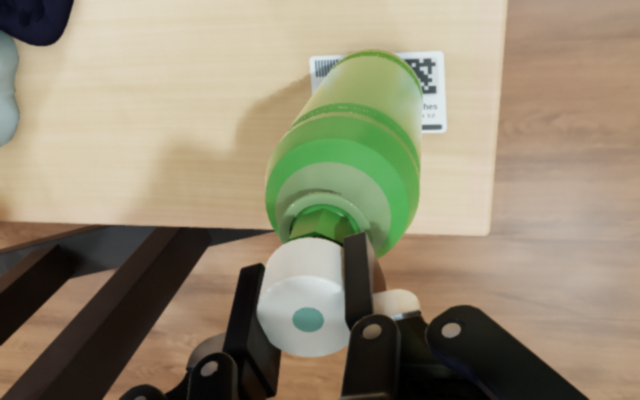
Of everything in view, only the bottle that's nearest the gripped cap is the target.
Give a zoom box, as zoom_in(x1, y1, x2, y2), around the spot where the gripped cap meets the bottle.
zoom_in(240, 200, 390, 350)
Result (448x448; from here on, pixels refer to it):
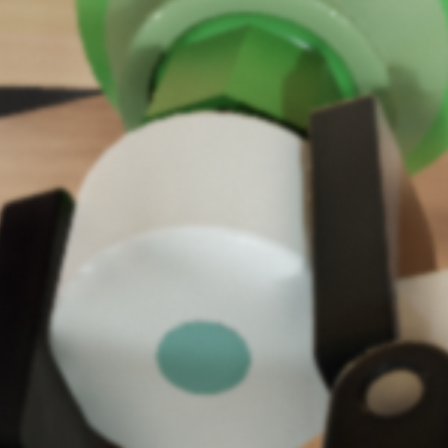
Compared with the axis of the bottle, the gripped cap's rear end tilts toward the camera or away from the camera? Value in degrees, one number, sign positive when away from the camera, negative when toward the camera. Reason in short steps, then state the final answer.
If it were straight, the gripped cap would be seen about 36° from end-on
It's seen about 37° from end-on
Its rear end leans 37 - 36 = 1° away from the camera, so its leading end points toward the camera
=> 1
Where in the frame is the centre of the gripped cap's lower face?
[216, 227]
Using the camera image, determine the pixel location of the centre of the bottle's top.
[226, 193]
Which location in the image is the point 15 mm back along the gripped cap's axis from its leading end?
[207, 319]
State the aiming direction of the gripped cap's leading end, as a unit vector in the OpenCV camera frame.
[0.05, -0.48, 0.87]
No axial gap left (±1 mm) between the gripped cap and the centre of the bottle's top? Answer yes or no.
no
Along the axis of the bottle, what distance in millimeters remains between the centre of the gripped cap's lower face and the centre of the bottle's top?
6.1 mm
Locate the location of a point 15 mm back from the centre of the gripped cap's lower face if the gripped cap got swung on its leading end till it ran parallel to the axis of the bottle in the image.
[187, 312]
